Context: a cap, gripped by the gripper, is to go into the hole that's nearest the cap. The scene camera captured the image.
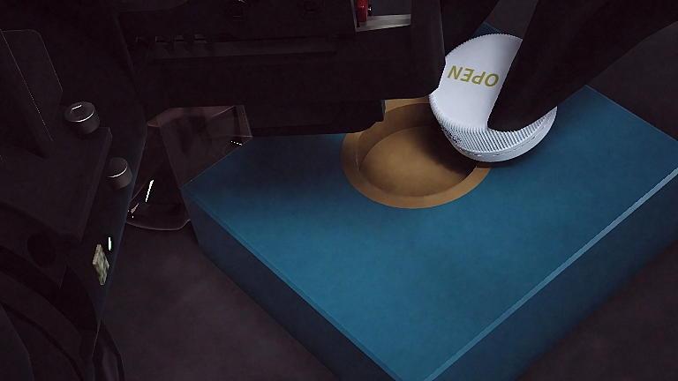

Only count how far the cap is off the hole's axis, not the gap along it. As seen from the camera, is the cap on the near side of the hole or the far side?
far
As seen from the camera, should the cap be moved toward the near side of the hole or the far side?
near
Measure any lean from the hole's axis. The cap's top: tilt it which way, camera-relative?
Away from the camera.
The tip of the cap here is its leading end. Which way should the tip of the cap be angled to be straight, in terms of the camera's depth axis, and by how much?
Toward the camera, 8°
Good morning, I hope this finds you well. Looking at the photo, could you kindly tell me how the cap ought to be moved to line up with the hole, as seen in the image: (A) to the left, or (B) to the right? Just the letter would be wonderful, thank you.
A
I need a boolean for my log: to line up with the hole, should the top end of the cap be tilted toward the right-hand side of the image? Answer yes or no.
yes
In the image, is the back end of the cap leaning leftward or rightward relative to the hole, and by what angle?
Leftward, 14°
